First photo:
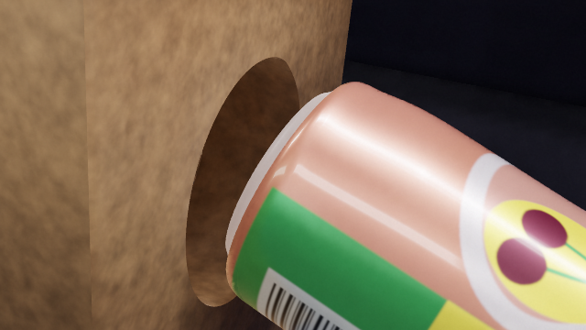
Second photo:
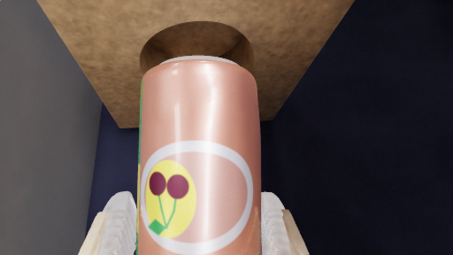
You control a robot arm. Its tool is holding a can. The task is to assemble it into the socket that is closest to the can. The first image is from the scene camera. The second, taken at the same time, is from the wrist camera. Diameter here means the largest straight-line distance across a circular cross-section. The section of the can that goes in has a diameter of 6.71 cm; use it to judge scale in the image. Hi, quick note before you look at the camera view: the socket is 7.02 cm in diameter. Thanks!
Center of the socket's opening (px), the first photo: (251, 182)
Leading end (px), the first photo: (282, 174)
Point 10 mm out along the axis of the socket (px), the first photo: (284, 191)
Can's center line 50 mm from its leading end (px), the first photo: (443, 277)
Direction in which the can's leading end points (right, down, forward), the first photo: [-0.82, -0.52, 0.24]
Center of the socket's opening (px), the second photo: (199, 67)
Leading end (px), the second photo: (201, 73)
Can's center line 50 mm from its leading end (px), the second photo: (201, 159)
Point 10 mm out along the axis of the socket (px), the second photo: (200, 80)
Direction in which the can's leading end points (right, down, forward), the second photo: [-0.01, -0.99, 0.13]
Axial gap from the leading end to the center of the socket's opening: 9 mm
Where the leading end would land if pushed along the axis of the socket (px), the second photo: (199, 62)
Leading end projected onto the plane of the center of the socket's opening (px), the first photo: (253, 166)
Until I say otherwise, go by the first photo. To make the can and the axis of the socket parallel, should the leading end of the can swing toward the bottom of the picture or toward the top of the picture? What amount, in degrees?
Down, 18 degrees
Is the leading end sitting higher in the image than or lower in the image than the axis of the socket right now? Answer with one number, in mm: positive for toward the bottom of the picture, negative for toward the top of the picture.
-4
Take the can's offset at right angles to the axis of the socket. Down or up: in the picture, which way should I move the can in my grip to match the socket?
down
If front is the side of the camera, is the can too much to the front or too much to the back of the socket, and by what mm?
Too much to the front, 2 mm.
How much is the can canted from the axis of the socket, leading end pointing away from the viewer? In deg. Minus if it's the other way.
-5
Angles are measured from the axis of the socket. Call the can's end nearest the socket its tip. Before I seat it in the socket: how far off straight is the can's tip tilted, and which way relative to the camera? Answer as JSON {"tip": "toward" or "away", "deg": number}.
{"tip": "toward", "deg": 5}
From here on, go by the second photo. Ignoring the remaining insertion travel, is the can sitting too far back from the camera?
No.
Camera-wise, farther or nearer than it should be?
Nearer
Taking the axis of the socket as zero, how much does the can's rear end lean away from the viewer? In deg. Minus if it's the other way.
17
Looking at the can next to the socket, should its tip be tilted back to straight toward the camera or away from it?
Its tip should be tilted back away from the camera.
